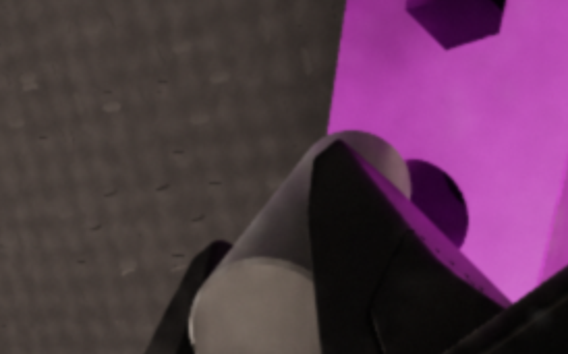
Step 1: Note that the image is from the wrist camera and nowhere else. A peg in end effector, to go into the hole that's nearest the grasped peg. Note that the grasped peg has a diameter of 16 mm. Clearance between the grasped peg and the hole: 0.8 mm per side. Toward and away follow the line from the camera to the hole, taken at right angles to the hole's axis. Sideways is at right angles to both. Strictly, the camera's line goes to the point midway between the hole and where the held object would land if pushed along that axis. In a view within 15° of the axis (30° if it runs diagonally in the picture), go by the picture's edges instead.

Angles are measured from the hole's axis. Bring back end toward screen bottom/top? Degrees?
Toward screen top, 12°

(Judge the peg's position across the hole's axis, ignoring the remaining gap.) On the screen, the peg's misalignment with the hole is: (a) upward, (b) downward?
(a) upward

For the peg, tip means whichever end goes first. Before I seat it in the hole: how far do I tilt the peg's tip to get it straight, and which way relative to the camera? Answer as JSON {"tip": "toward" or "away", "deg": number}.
{"tip": "toward", "deg": 16}

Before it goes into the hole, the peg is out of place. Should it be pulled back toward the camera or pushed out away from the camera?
Pushed out

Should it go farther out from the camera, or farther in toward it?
Farther out from the camera, 4 mm.
